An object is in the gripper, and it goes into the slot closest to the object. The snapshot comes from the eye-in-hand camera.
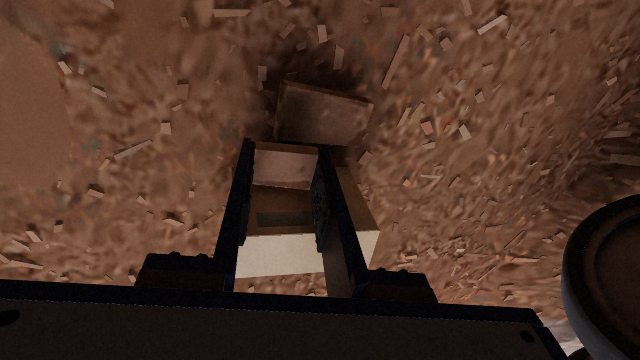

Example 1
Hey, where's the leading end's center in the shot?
(280, 183)

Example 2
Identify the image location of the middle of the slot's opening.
(290, 218)

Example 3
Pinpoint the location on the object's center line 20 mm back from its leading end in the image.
(284, 153)

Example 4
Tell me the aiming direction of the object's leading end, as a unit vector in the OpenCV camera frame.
[-0.15, 0.79, 0.60]

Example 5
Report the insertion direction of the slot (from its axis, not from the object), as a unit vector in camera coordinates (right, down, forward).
[-0.15, 0.81, 0.57]

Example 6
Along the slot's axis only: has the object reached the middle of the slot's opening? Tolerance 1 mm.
No

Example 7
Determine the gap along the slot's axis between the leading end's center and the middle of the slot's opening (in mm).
18 mm

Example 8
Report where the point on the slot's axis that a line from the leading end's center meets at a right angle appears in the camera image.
(294, 193)

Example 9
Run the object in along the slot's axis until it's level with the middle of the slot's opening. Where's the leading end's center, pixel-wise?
(278, 208)

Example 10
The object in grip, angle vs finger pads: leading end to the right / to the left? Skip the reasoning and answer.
Right

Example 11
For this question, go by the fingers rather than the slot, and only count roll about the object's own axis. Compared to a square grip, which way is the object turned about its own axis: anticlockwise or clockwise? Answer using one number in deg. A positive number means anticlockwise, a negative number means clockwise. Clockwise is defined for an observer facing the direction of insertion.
-2

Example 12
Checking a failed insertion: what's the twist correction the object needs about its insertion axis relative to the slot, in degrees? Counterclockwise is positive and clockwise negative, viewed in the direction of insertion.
9°

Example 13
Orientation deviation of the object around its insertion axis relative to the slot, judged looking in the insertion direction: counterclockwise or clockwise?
clockwise

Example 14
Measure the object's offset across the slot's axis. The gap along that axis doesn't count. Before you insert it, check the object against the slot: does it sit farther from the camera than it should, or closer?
Farther

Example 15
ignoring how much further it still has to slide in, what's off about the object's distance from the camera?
it's too far

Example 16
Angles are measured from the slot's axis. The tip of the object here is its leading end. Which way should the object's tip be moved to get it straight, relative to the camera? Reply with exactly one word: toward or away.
toward

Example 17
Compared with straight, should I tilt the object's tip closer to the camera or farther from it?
Closer to the camera.

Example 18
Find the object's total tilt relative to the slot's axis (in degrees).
2 degrees
